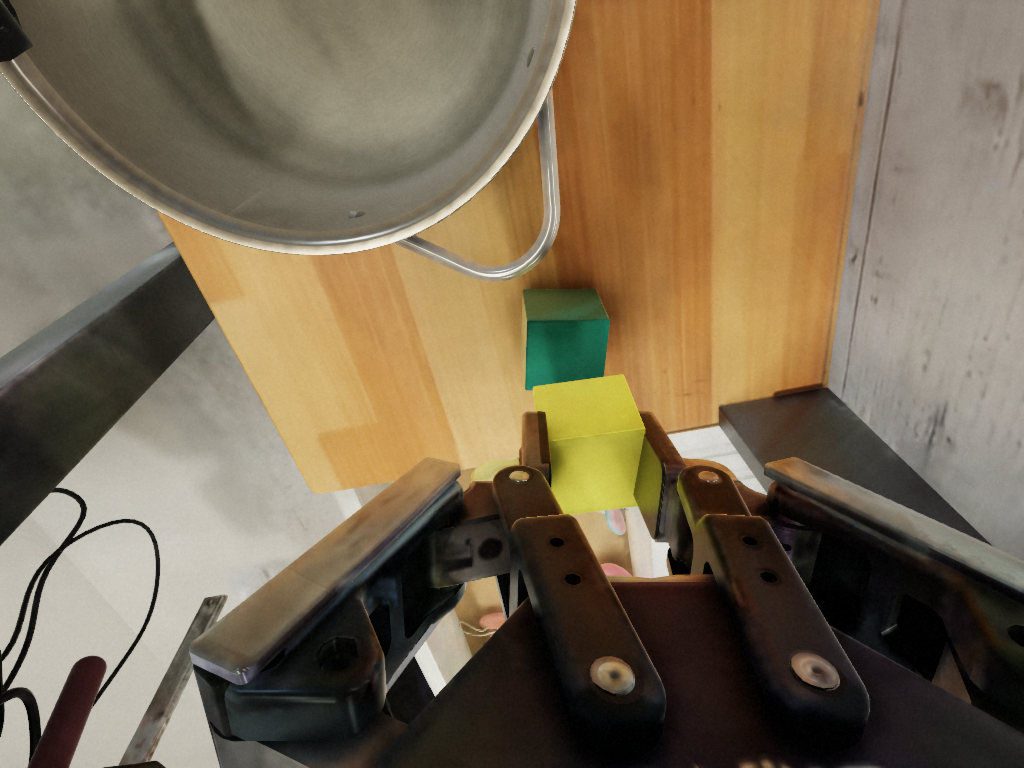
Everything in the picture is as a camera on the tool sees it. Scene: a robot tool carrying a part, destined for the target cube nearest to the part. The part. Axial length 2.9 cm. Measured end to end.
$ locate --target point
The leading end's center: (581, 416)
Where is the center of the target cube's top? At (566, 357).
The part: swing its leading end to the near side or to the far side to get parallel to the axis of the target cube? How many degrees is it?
Near side, 1°
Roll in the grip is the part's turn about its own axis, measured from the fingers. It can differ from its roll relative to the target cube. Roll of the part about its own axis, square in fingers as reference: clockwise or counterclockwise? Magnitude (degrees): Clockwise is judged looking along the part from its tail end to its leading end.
Counterclockwise, 9°
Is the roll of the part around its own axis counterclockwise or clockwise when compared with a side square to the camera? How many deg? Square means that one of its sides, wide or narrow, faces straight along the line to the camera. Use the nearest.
Clockwise, 7°
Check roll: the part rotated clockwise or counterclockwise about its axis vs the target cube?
Counterclockwise
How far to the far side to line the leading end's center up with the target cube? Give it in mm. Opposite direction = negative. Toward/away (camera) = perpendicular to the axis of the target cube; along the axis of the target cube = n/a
-7.6
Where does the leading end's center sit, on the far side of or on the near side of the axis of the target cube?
Far side
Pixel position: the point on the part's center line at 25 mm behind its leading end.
(593, 466)
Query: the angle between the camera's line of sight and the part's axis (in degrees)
36°
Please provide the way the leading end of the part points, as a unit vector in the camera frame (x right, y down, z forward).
[-0.03, -0.53, 0.85]
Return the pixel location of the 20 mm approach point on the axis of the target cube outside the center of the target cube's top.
(573, 386)
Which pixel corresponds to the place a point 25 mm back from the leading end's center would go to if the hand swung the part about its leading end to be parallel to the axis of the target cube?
(594, 466)
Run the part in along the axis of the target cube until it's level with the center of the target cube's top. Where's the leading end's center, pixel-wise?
(570, 374)
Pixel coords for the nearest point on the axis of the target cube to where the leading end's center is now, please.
(576, 397)
